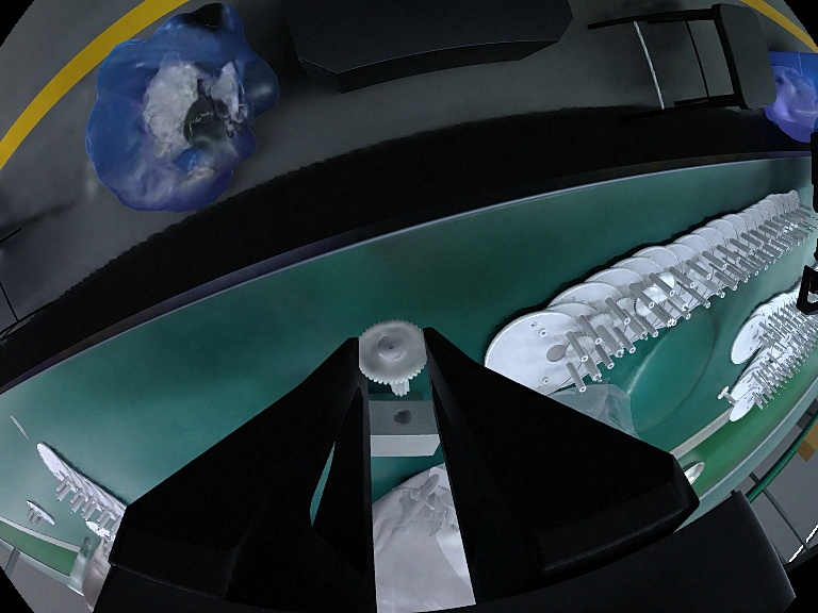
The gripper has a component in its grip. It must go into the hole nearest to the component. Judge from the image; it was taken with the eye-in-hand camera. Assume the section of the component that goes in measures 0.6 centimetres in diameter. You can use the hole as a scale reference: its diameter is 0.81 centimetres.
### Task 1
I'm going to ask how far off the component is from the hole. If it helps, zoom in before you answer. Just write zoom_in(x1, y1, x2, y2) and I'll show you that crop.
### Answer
zoom_in(320, 330, 460, 470)
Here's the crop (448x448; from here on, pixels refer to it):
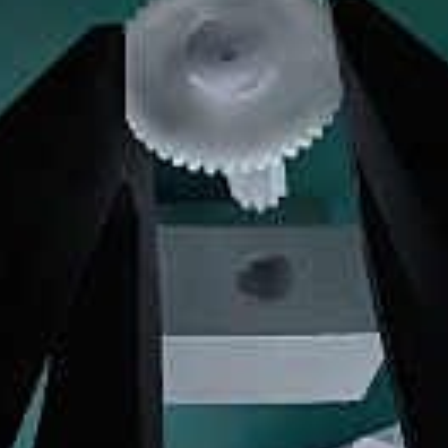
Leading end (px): (259, 187)
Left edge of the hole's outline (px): (235, 271)
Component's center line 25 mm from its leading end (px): (231, 65)
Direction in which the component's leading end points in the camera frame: [0.08, 0.63, 0.77]
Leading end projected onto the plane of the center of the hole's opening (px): (241, 306)
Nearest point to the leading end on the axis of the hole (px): (288, 151)

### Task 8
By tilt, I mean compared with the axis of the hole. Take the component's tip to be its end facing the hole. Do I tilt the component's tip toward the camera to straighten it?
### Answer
Yes.

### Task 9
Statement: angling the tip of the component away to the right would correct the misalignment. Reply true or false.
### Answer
false

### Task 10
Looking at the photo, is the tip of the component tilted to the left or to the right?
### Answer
To the right.

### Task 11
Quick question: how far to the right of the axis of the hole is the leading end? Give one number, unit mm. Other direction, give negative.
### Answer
-2.5

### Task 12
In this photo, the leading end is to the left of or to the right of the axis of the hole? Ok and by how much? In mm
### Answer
Left, 2.5 mm

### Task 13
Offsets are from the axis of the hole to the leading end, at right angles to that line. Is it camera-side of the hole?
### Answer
Yes.

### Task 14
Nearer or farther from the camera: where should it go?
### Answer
farther
